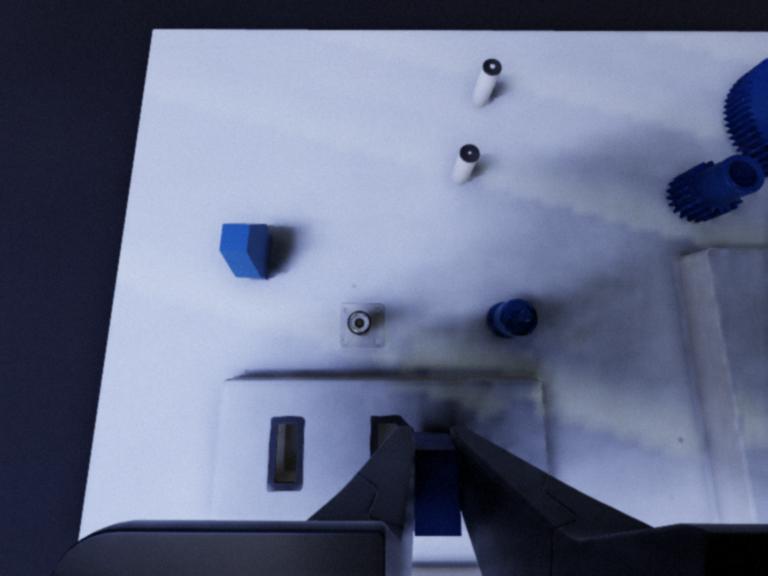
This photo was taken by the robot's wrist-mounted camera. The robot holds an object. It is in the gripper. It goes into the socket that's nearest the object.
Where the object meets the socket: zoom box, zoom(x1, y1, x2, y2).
zoom(310, 350, 470, 510)
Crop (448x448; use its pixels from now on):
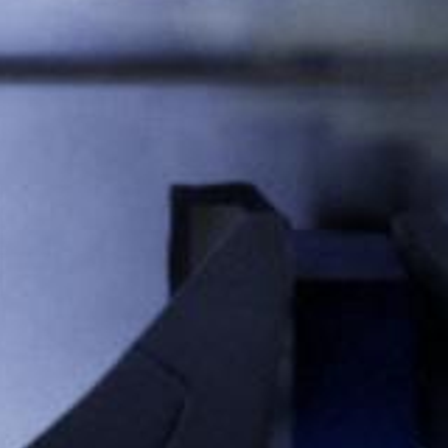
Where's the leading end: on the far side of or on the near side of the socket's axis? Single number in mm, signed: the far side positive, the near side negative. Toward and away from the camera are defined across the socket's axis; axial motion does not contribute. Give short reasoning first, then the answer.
Leading end at (322, 301), socket at (229, 283)
Gap along the axis ≈ 2.5 mm
Pushed straight in, it lands at (319, 295)
Its miss has a component of 34.5 px to the far side
Scale that way ≈ 8.54 px/mm
Offset = 34.5 / 8.54 = 4.0 mm
Final answer: 4.0
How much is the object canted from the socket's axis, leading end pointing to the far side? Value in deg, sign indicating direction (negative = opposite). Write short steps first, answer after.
Leading end at (322, 301)
20 mm back along its center line: (346, 370)
If it were straight, that would be at (347, 367)
The difference has a component of 2.6 px to the far side
At about 10.75 px/mm, that's 2.6 / 10.75 = 0.2 mm
Its tail end leans asin(0.2 / 20) = 1° that way, so its leading end points to the near side
Final answer: -1
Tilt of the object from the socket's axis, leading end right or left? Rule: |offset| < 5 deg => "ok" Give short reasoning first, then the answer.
Leading end at (322, 301)
20 mm back along its center line: (346, 370)
If it were straight, that would be at (347, 367)
The difference has a component of 1.9 px left
At about 9.86 px/mm, that's 1.9 / 9.86 = 0.2 mm
Its tail end leans asin(0.2 / 20) = 1° that way, so its leading end points right
Final answer: ok
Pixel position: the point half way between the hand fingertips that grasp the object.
(323, 266)
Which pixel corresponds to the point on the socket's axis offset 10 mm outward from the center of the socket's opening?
(232, 310)
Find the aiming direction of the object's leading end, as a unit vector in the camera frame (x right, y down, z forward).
[0.00, 0.16, 0.99]
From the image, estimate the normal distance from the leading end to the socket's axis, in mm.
11.3
